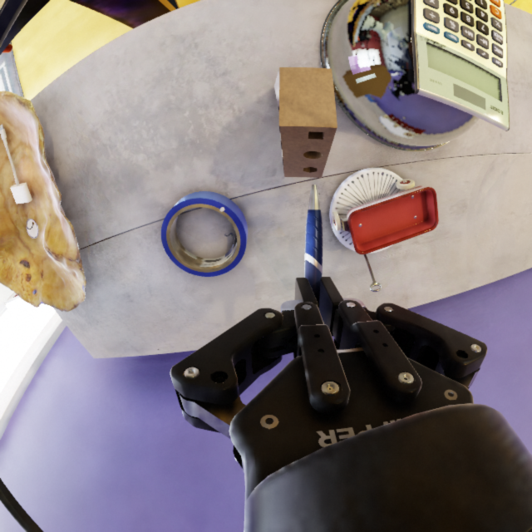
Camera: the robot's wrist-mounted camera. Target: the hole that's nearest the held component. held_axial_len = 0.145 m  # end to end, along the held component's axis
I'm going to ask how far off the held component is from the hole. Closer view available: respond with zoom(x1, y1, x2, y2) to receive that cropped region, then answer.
zoom(210, 100, 370, 260)
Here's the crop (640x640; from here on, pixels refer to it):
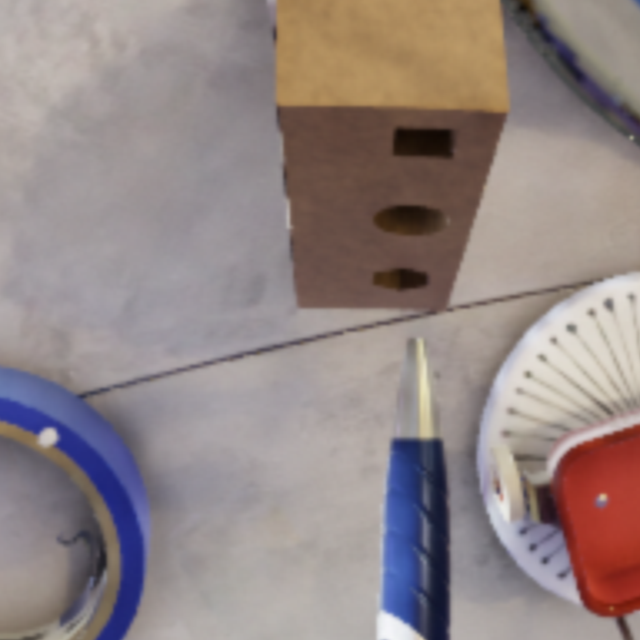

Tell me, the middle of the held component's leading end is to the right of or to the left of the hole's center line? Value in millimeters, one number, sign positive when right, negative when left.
1

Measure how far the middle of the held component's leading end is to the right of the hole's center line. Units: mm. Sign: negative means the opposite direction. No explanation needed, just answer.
1

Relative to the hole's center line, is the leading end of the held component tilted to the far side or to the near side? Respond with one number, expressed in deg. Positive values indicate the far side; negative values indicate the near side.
-12

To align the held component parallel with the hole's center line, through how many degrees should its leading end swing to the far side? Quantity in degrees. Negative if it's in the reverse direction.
12

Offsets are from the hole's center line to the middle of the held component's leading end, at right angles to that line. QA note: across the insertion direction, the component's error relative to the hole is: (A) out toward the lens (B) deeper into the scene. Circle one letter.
A

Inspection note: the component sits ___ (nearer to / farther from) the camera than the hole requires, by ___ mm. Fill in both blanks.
Nearer to, 5 mm

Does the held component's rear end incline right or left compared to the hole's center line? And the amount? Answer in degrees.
0°

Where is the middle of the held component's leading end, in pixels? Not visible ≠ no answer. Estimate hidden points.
(416, 339)

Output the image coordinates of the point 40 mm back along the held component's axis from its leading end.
(415, 595)

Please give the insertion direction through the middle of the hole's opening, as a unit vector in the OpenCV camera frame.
[0.03, -1.00, 0.00]

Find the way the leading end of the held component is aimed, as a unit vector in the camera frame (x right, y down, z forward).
[-0.01, -0.98, -0.20]

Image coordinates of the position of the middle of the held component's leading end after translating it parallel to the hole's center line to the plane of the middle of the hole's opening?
(414, 207)
